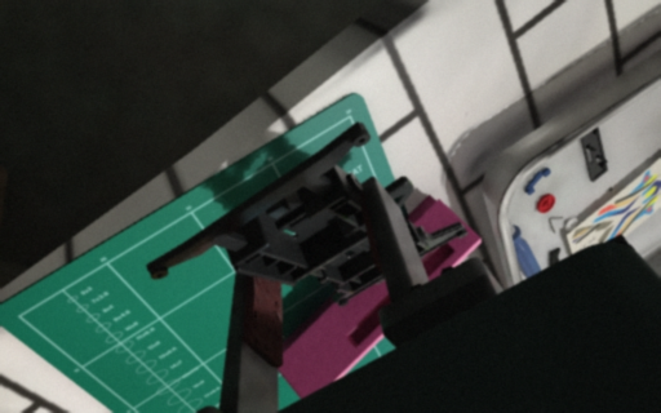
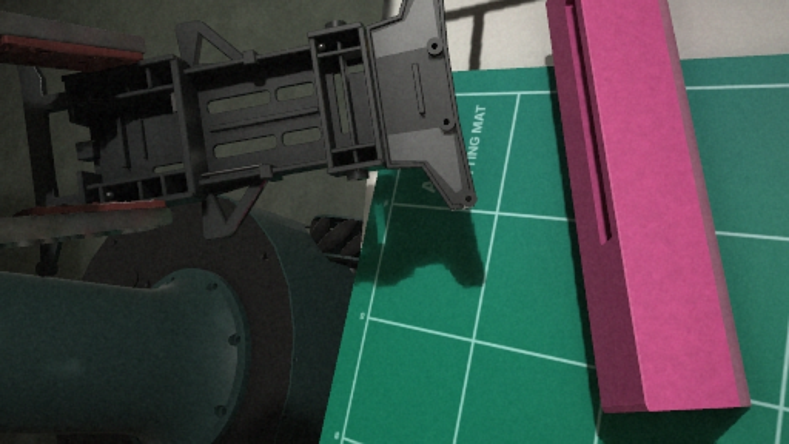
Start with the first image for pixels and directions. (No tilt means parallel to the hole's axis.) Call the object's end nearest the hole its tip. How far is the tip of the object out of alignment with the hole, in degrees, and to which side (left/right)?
9.7 degrees, right
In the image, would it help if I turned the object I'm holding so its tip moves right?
No
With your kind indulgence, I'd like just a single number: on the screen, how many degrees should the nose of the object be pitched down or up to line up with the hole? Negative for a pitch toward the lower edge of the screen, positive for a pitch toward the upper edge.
+5.1°
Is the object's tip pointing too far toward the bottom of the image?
Yes
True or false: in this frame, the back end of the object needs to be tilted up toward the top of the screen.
False
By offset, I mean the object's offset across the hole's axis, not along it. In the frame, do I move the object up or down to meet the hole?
down
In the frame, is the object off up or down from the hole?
up
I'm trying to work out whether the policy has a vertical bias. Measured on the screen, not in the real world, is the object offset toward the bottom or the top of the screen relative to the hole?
Top
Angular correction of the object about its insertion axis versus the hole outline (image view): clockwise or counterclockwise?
counterclockwise
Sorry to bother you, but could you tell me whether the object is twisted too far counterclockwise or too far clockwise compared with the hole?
Clockwise
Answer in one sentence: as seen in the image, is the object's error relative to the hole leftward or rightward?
Its error is rightward.
